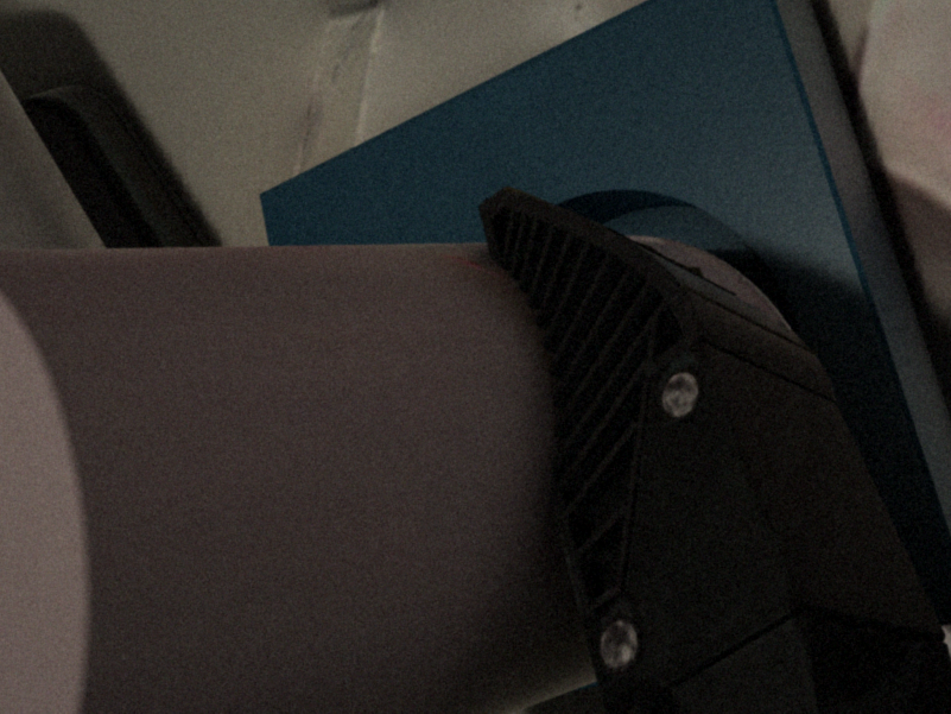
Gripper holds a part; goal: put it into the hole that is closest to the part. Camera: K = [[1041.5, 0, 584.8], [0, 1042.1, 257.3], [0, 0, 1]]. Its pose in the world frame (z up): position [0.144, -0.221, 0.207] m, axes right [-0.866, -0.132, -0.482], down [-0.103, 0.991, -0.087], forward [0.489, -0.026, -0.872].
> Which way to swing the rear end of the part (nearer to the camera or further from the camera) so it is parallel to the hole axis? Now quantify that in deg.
5° nearer
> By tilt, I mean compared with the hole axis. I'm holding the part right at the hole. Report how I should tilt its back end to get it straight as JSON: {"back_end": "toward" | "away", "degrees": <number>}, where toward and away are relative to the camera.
{"back_end": "toward", "degrees": 5}
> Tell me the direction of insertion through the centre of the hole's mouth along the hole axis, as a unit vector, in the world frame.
[0.00, 0.00, -1.00]
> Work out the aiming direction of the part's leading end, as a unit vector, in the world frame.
[-0.08, -0.04, -1.00]
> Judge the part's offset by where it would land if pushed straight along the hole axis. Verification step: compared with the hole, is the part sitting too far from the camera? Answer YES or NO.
NO
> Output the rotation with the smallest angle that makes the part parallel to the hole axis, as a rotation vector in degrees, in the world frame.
[2, -5, 0]
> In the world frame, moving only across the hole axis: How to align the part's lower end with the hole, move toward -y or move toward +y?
-y
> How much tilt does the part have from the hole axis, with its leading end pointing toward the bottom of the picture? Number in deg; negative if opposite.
-1
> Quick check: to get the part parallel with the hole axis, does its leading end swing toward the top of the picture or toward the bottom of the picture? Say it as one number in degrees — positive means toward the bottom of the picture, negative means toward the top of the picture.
+1
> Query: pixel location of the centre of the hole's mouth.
[612, 388]
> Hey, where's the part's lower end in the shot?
[634, 438]
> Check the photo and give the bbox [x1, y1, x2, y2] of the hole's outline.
[450, 189, 809, 596]
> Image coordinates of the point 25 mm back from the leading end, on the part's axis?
[553, 452]
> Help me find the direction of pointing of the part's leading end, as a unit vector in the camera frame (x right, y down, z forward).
[0.56, 0.05, 0.83]
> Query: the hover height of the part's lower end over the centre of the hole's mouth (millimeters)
4
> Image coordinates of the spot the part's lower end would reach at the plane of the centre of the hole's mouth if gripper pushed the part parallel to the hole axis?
[643, 437]
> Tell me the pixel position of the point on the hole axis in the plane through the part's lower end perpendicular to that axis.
[602, 389]
